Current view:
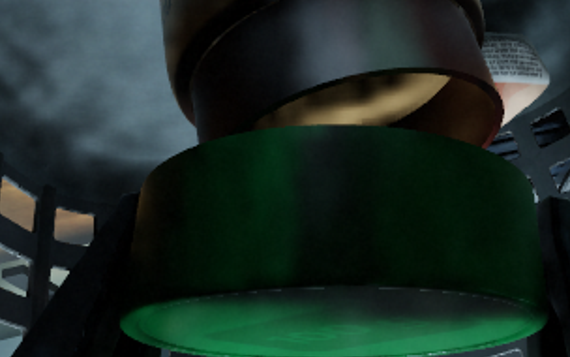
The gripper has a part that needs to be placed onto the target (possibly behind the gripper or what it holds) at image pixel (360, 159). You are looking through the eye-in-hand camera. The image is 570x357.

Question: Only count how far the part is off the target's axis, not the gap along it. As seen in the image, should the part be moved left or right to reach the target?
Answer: Right
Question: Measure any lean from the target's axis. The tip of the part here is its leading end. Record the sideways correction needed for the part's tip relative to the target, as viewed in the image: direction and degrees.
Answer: Left, 14°
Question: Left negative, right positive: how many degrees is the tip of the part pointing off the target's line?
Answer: 14°
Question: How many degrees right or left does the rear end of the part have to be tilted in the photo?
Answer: 14° right.
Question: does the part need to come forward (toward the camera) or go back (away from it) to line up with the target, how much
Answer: back, 4.6 mm
